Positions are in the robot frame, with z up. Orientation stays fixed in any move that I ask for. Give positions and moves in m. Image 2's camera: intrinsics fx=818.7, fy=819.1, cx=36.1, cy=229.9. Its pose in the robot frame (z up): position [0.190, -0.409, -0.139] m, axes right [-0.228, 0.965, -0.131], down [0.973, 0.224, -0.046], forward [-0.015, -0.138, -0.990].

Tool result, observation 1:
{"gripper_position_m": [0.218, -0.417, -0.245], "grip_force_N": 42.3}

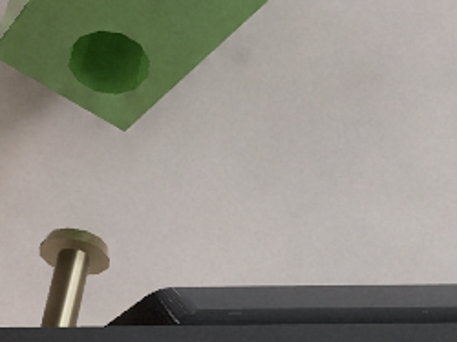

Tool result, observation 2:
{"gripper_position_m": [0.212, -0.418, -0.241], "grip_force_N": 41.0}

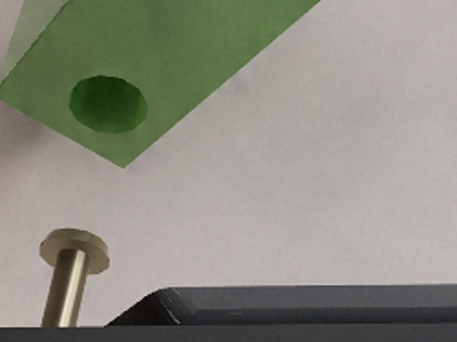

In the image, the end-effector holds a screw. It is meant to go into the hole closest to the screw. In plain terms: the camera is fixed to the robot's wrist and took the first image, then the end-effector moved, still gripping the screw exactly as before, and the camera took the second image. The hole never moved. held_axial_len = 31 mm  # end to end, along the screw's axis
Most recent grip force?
41.0 N
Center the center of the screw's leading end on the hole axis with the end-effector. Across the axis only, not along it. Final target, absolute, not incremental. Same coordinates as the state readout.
[0.213, -0.418, -0.242]
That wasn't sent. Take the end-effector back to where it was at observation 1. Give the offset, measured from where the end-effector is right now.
[0.006, 0.001, -0.004]
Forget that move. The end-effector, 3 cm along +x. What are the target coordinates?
[0.242, -0.418, -0.241]
